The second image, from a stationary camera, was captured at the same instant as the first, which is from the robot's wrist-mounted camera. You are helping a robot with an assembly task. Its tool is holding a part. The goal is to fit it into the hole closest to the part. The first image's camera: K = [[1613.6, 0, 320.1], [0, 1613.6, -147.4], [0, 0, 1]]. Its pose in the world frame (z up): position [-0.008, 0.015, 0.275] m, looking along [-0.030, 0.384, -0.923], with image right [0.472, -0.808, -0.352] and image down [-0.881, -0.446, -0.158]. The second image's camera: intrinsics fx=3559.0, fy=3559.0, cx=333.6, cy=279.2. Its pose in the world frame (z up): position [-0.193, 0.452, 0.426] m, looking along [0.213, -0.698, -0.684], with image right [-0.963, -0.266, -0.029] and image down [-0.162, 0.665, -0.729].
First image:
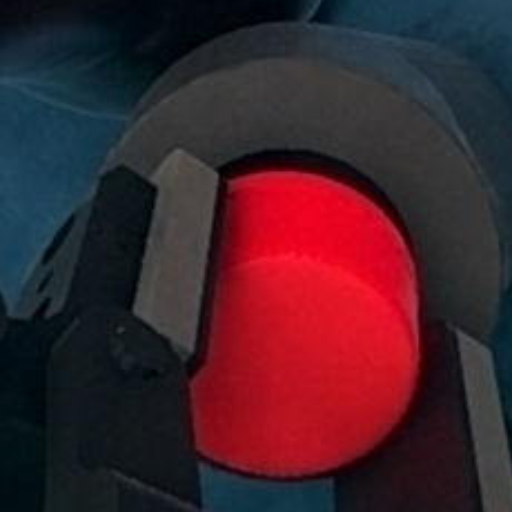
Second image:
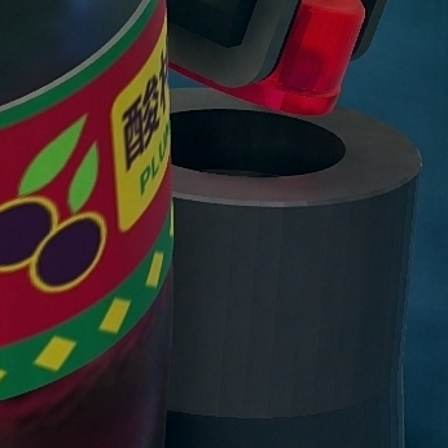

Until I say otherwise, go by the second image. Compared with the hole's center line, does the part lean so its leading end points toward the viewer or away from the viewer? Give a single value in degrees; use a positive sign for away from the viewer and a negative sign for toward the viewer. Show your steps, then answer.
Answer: If it were straight, the part would be seen about 73° from end-on
It's seen about 76° from end-on
Its tail end leans 76 - 73 = 3° away from the viewer, so its leading end points toward the viewer
Final answer: -3
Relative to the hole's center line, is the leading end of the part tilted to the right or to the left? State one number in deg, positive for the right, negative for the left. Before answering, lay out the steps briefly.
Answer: Leading end at [234, 72]
10 mm back along its center line: [257, 10]
If it were straight, that would be at [239, 7]
The difference has a component of 18.5 px to the right
At about 6.82 px/mm, that's 18.5 / 6.82 = 2.7 mm
Its tail end leans asin(2.7 / 10) = 16° that way, so its leading end points to the left
Final answer: -16
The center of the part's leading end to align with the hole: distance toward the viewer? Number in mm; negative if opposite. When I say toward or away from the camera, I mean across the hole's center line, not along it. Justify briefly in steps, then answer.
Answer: The second image: leading end at [234, 72], hole at [239, 141]
The first image: leading end at [285, 285], hole at [289, 272]
Let g be the gap along the axis, d the offset away from the second image's camera, and s the offset to the right in the second image
s ≈ -1.6 mm
In the second image it looks 10.1 mm out along the axis: 0.95 g + 0.31 d = 10.1
In the first image it looks -0.4 mm across the axis (right is positive): 0.98 d - 0.18 s = -0.4
Solving: g = 10.9 mm, d = -0.7 mm
Final answer: -0.7
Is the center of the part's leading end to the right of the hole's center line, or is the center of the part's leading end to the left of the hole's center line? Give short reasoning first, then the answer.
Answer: Leading end at [234, 72], hole at [239, 141]
Gap along the axis ≈ 10.9 mm
Pushed straight in, it lands at [229, 142]
Its miss has a component of 10.8 px to the left
Scale that way ≈ 6.73 px/mm
Offset = 10.8 / 6.73 = 1.6 mm
Final answer: left
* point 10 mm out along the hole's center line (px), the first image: [288, 297]
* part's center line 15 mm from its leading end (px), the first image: [280, 361]
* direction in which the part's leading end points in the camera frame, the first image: [0.02, -0.31, 0.95]
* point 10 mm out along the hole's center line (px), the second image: [244, 77]
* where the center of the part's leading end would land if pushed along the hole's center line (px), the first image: [287, 259]
